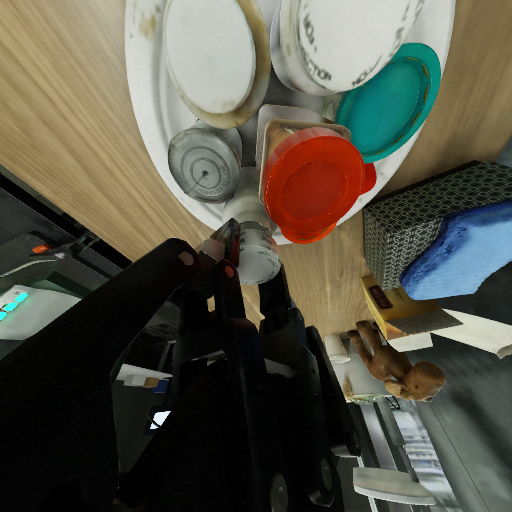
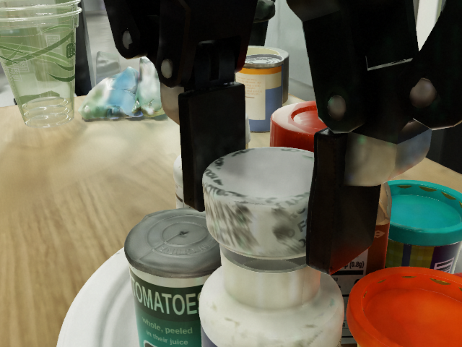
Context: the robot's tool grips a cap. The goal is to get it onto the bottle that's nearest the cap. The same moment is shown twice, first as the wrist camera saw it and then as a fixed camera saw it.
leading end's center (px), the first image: (250, 249)
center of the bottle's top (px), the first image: (250, 239)
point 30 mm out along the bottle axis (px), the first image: (250, 271)
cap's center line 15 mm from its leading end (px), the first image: (250, 265)
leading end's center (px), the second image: (272, 224)
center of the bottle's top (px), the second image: (271, 242)
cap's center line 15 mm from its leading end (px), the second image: (272, 178)
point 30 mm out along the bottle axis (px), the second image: (271, 150)
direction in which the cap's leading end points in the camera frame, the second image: [0.04, 0.90, 0.43]
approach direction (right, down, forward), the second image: [0.03, 0.91, 0.41]
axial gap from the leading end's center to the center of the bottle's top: 7.9 mm
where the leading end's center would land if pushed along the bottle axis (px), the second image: (272, 247)
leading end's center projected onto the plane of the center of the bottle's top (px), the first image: (250, 241)
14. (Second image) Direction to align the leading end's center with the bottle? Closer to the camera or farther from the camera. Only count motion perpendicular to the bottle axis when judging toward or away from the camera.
farther
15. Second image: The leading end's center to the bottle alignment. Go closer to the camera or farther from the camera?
farther
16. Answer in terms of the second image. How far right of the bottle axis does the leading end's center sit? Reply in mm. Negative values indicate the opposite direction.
0.4
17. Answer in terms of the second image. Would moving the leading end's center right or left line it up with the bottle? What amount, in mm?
left, 0.4 mm
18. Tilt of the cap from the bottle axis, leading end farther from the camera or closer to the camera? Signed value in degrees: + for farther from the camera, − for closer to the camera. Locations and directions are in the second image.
1
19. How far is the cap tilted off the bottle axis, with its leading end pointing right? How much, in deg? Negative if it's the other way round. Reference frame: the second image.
1
